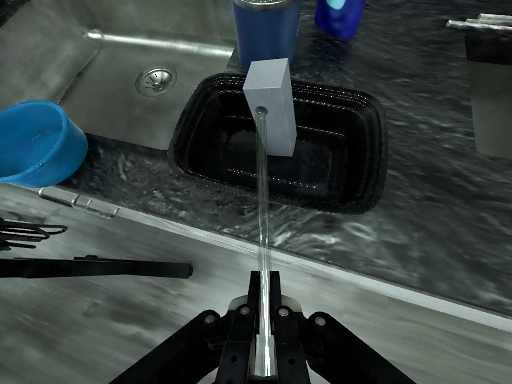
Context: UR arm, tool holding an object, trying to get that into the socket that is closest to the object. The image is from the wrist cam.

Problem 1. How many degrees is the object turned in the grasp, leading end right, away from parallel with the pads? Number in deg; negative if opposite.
-1
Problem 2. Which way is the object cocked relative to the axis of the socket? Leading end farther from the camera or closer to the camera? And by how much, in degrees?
closer, 1 degree
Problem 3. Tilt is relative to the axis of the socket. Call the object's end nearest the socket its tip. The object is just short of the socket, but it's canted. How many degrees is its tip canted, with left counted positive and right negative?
+14°
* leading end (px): (260, 114)
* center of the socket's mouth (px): (261, 111)
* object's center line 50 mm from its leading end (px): (261, 162)
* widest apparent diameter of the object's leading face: 11 px
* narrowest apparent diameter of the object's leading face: 7 px
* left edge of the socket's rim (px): (255, 109)
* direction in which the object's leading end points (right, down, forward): [-0.02, -0.96, 0.29]
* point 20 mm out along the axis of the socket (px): (256, 127)
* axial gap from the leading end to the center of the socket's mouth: 3.8 mm
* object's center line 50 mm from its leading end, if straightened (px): (248, 159)
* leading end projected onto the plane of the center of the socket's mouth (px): (261, 111)
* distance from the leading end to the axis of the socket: 0.8 mm
